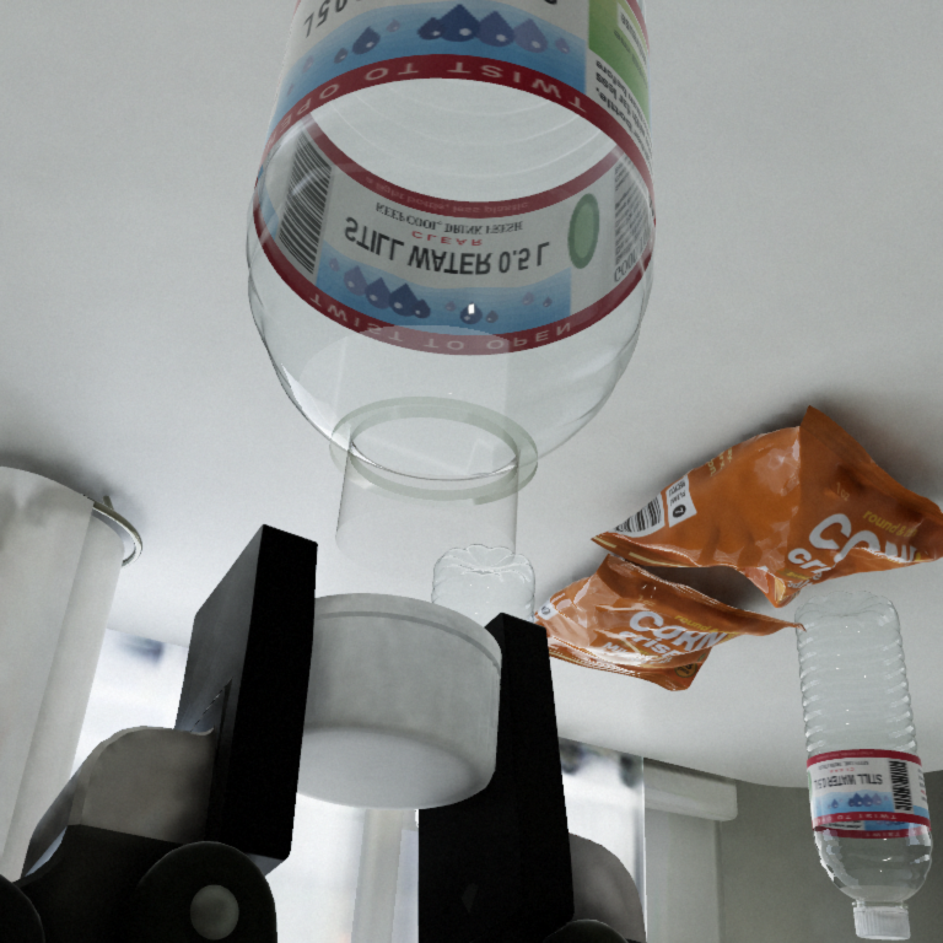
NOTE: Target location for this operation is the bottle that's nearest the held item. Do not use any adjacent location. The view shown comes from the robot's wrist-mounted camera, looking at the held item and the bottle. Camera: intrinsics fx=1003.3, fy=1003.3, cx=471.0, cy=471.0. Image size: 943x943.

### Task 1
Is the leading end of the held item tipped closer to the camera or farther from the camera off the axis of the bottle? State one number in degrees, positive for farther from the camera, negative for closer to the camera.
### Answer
8
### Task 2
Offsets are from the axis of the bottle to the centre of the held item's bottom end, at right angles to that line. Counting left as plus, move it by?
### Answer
-4.0 mm
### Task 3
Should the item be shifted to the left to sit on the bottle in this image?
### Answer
No
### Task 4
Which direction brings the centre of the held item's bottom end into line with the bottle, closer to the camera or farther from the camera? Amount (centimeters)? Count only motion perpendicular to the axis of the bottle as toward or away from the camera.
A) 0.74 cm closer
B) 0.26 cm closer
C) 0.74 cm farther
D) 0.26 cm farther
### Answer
C
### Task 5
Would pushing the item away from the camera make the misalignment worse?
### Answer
No
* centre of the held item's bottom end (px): x=383, y=652
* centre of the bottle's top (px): x=433, y=462
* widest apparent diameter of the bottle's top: 209 px
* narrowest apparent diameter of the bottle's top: 101 px
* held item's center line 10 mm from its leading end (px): x=374, y=731
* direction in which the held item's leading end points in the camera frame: [0.05, -0.80, 0.60]
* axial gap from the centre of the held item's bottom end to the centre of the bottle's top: 3.08 cm
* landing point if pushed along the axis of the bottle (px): x=407, y=433
